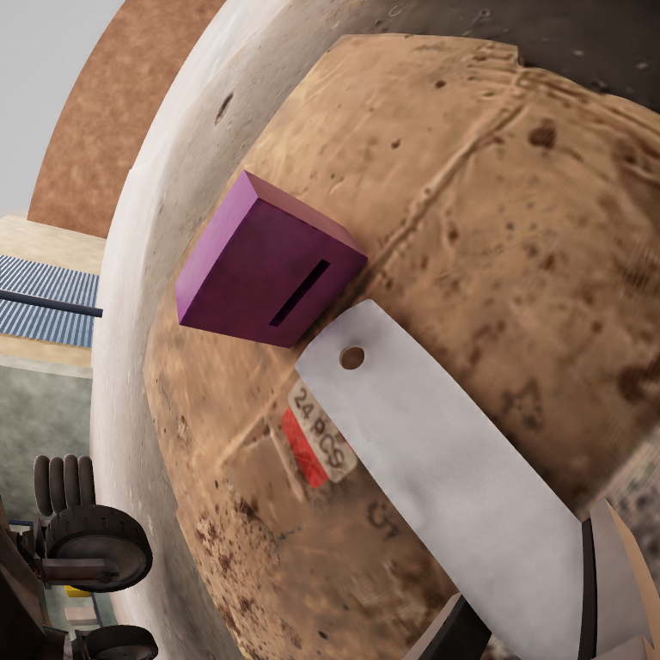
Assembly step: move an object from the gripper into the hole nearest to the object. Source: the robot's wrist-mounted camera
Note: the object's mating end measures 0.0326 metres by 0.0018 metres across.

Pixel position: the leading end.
[328, 326]

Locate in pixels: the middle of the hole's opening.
[298, 295]

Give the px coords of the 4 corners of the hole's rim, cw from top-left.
[321, 259], [331, 263], [277, 327], [268, 324]

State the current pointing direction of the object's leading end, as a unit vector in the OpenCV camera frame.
[-0.50, -0.61, 0.62]

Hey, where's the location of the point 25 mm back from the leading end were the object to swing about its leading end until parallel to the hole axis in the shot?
[362, 390]

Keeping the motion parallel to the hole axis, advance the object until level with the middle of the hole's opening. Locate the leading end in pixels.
[302, 277]

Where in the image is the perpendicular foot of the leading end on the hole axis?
[322, 344]

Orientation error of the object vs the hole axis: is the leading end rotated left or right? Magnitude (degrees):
9° left

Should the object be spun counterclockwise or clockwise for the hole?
Counterclockwise

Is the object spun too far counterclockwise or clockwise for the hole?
Clockwise

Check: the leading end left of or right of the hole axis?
right

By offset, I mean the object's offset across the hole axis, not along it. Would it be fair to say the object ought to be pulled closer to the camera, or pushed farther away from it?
pushed

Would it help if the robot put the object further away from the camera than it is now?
Yes

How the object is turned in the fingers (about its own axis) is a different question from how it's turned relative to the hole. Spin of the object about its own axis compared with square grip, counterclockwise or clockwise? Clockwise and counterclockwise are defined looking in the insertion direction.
clockwise

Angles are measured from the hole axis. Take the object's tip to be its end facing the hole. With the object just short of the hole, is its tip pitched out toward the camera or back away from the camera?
Back away from the camera
